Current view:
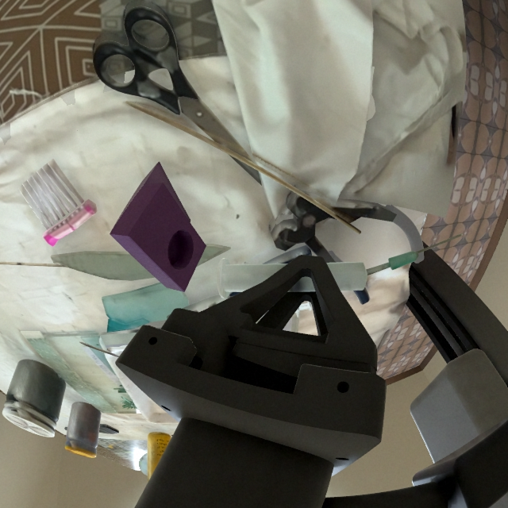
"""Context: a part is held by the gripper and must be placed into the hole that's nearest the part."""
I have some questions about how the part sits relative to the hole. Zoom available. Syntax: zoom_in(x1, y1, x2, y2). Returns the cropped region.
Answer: zoom_in(120, 130, 370, 380)
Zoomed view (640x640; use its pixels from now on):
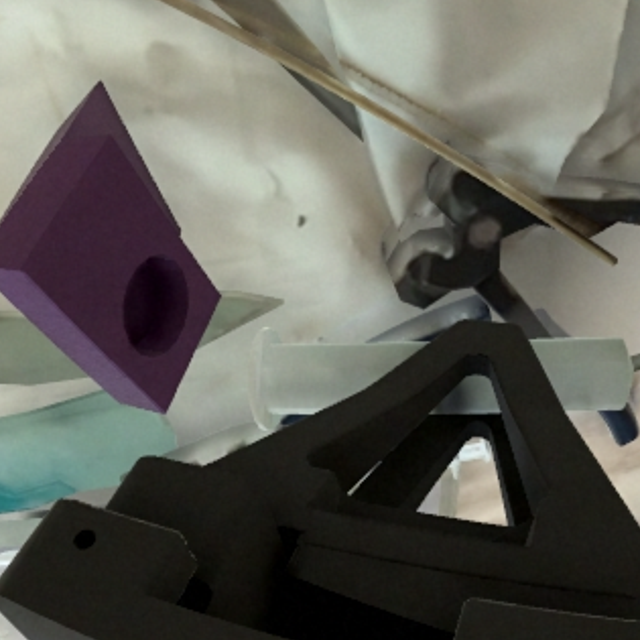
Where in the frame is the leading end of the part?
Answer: [264, 379]
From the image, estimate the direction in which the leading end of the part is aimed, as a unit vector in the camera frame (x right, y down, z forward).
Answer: [-0.98, 0.03, 0.21]
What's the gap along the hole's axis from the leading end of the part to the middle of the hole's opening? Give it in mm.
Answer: 28.2 mm
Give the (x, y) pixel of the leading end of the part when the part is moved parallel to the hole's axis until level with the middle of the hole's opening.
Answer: [170, 361]
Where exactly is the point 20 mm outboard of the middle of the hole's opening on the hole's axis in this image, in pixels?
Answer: [224, 315]
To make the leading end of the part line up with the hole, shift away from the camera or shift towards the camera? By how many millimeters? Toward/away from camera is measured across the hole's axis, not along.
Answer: 8.5 mm towards
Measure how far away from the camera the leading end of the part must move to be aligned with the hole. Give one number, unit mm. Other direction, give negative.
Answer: -8.5
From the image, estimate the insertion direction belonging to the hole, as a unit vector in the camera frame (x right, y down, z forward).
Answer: [-0.91, -0.11, 0.40]
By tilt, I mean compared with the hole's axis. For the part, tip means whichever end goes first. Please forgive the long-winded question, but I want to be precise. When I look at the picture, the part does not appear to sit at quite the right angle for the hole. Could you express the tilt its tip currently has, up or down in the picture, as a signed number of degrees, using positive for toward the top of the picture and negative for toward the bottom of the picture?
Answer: -9.4°
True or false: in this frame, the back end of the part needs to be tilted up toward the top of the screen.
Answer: False
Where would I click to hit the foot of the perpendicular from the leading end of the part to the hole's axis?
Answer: [255, 319]
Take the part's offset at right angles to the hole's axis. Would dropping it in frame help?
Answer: No
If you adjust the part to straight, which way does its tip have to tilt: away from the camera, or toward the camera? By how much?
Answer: Away from the camera, 10.8 degrees
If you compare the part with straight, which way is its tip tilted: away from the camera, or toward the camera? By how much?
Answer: Toward the camera, 10.8 degrees
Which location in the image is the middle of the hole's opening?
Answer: [157, 306]
